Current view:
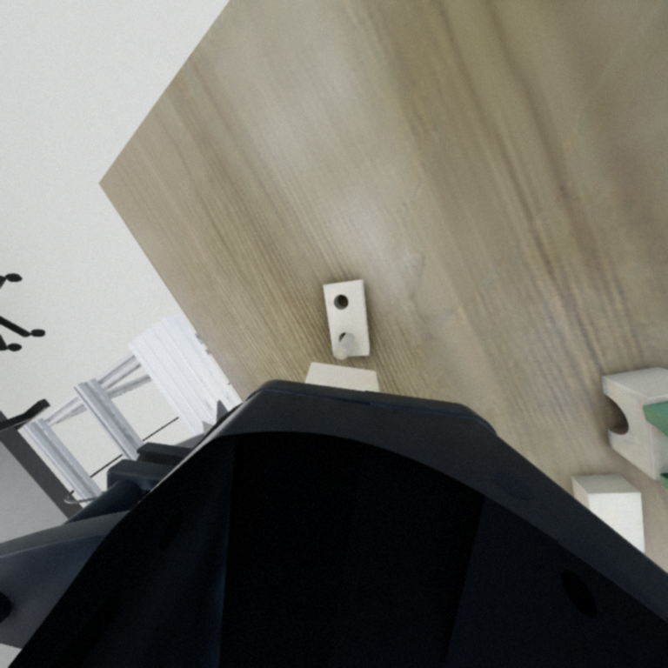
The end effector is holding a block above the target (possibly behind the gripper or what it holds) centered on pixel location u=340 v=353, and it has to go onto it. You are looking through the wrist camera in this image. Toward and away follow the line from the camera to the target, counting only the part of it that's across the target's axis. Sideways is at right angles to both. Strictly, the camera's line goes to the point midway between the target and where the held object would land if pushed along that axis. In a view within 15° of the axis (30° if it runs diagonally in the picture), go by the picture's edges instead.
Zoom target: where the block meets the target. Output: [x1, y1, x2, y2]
[270, 330, 410, 470]
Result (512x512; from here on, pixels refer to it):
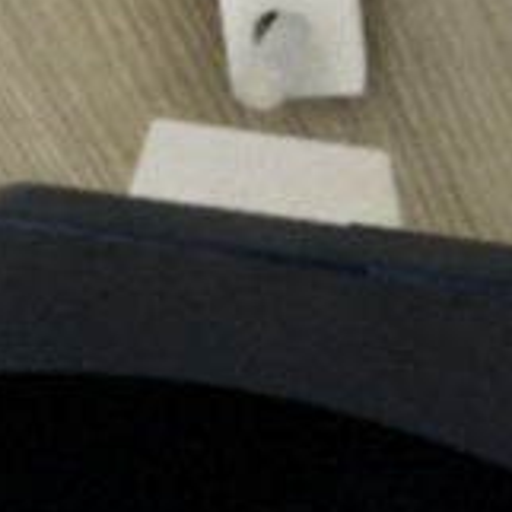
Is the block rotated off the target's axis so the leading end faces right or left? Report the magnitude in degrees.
left, 11.2°
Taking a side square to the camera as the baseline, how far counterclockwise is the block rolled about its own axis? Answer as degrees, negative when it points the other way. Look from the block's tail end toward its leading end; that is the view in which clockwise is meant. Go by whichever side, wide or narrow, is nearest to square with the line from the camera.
-3.8
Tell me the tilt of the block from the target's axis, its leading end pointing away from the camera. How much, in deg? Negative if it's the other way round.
-4.5
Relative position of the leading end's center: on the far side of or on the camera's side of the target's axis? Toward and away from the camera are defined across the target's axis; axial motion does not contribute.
far side
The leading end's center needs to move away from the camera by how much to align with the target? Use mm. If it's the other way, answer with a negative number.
-2.0
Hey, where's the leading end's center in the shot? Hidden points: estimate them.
(256, 224)
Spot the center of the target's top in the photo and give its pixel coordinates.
(260, 88)
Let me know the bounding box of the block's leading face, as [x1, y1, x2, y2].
[137, 115, 392, 321]
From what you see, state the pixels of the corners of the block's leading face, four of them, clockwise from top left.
(150, 115), (392, 147), (351, 321), (137, 291)
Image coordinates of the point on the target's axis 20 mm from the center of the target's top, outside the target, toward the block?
(235, 134)
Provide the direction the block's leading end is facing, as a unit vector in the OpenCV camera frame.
[0.07, -0.41, 0.91]
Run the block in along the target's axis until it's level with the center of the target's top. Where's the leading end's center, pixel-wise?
(297, 116)
